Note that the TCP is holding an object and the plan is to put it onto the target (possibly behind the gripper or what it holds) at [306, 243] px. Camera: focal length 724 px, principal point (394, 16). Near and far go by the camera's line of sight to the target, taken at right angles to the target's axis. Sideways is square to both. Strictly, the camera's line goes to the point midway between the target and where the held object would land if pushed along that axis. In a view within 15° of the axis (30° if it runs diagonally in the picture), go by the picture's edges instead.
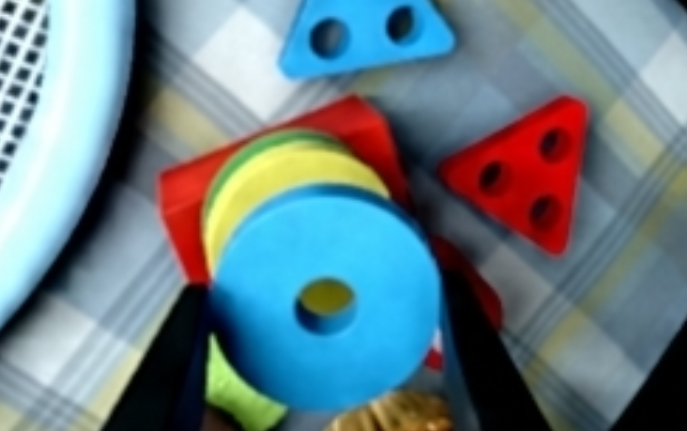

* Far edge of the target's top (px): (342, 319)
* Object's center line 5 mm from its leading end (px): (326, 299)
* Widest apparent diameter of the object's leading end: 222 px
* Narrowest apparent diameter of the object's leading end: 204 px
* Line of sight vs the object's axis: 29°
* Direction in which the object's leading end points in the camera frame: [-0.07, -0.16, 0.98]
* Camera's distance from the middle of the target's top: 17.6 cm
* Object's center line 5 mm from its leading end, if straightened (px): (333, 298)
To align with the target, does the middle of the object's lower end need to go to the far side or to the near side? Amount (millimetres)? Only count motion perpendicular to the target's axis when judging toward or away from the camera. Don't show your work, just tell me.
1.9 mm to the far side
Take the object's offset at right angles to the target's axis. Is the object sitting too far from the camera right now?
No
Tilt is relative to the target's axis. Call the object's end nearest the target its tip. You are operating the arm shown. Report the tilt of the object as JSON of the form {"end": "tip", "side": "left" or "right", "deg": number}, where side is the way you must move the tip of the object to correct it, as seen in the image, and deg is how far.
{"end": "tip", "side": "left", "deg": 13}
